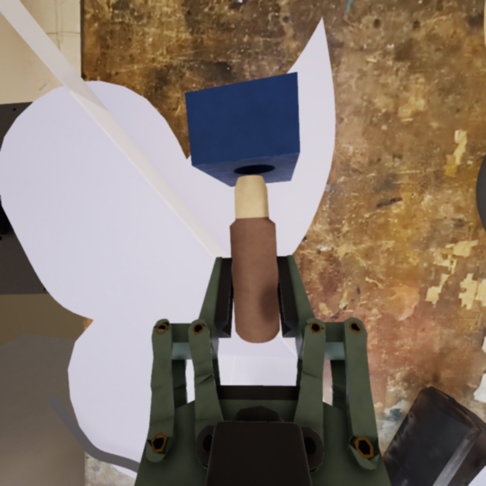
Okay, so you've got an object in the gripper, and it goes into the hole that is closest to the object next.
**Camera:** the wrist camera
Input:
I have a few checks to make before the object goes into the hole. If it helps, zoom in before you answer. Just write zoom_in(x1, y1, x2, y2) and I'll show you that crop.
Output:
zoom_in(140, 140, 350, 350)
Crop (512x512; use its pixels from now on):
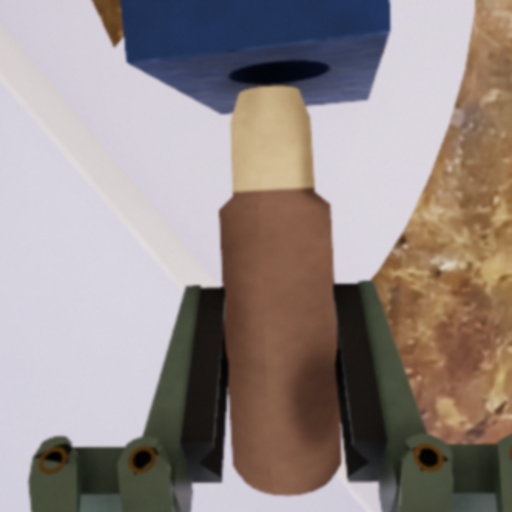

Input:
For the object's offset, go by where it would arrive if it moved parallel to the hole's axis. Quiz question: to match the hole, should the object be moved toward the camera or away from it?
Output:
Toward it

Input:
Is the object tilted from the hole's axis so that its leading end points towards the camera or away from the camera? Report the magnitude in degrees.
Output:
1° away

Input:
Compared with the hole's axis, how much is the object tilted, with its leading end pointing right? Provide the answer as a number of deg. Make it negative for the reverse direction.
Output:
1

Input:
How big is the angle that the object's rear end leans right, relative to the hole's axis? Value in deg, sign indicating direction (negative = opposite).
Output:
-1

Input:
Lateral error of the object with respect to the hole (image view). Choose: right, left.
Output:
Left

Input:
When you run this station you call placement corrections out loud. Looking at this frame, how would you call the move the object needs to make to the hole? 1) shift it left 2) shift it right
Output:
2

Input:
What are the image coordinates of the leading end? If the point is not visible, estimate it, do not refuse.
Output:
(268, 89)

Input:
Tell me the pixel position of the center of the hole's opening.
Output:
(278, 73)

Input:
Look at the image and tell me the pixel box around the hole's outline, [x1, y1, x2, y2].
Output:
[228, 60, 330, 84]

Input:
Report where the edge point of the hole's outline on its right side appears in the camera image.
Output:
(330, 69)

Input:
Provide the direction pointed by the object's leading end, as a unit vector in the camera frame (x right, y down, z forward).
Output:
[-0.06, -0.99, -0.10]

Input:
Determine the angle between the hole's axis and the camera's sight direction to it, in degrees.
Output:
78

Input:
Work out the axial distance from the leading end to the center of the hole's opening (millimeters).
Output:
2.5

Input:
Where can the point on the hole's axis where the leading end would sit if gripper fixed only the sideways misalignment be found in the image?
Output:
(279, 82)

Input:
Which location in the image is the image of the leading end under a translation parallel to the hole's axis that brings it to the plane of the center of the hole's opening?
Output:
(268, 80)

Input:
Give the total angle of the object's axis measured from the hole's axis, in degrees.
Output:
1

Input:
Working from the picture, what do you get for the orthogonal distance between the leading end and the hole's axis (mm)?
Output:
9.2
